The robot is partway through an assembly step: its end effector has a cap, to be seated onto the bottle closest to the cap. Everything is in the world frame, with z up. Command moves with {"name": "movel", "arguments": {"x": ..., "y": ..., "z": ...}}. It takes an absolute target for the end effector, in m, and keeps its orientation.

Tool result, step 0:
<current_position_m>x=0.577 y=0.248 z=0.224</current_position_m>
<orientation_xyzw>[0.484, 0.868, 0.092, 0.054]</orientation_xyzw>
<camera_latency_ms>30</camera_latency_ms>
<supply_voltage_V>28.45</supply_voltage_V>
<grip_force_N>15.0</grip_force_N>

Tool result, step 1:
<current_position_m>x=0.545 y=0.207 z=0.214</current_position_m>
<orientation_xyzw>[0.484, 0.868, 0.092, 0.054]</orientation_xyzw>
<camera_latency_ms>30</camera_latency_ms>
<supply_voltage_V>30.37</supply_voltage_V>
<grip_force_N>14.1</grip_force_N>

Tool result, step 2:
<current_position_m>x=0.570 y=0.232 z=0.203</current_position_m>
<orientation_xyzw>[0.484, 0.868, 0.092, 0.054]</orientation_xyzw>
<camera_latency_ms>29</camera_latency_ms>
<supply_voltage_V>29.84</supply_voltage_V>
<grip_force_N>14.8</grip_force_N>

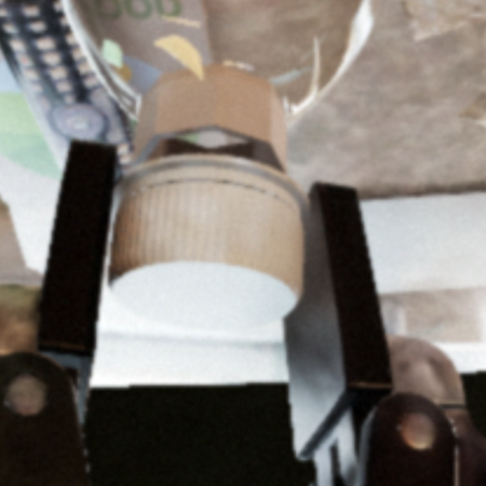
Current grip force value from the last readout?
14.8 N
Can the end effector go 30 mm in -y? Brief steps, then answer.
Now at x=0.570 y=0.232 z=0.203
Move by x=0.000 y=-0.030 z=0.000
x: 0.570 + 0.000 = 0.570
y: 0.232 - 0.030 = 0.202
z: 0.203 + 0.000 = 0.203
Answer: {"name": "movel", "arguments": {"x": 0.570, "y": 0.202, "z": 0.203}}
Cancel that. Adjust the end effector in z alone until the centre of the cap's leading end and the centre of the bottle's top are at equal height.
{"name": "movel", "arguments": {"x": 0.570, "y": 0.232, "z": 0.197}}
